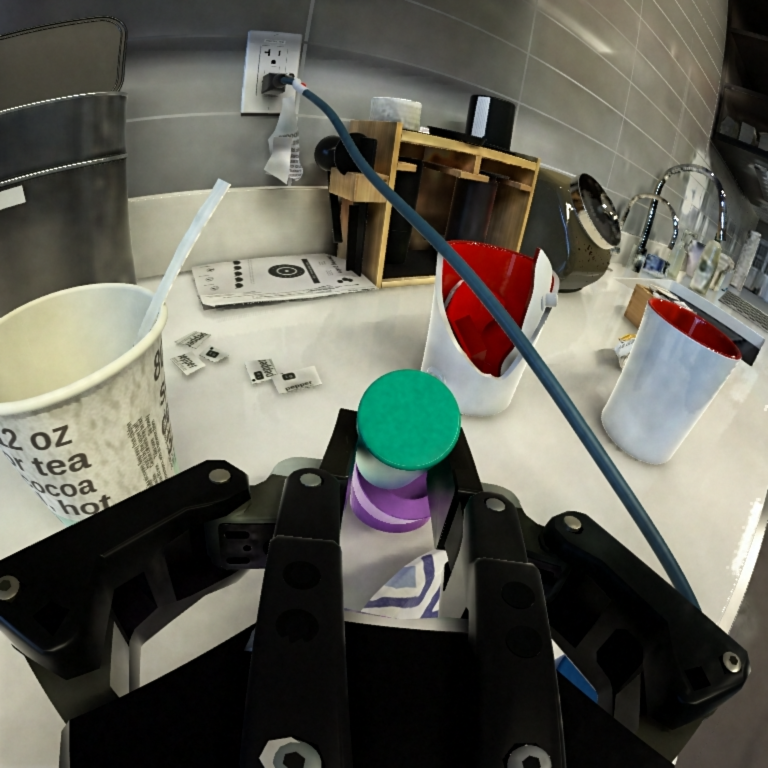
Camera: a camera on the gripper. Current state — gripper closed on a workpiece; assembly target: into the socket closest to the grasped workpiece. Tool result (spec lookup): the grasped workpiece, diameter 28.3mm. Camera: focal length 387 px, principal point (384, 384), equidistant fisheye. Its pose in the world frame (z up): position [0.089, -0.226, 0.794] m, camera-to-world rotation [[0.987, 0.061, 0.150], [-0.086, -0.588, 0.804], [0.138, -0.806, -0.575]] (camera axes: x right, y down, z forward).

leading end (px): (389, 455)
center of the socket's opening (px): (411, 465)
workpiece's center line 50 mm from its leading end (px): (405, 426)
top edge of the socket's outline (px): (410, 431)
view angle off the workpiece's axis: 11°
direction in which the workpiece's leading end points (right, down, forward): [-0.08, 0.35, 0.94]
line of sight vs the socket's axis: 15°
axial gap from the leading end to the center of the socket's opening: 3.6 mm
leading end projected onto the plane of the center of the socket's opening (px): (388, 457)
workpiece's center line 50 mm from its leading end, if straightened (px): (411, 418)
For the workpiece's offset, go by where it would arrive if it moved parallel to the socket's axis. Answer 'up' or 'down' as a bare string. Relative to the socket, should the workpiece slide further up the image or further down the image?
down
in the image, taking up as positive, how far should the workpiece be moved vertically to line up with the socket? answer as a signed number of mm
-3.1 mm
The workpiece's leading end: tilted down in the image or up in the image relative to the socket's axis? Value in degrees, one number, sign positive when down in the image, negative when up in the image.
-3
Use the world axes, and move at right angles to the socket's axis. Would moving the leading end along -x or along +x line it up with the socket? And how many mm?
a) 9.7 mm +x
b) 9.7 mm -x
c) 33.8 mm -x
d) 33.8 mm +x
a
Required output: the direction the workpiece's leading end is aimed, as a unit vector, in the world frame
[0.09, 0.56, -0.83]
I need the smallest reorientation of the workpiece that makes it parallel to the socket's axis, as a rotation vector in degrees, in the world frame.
[-3, 2, 1]
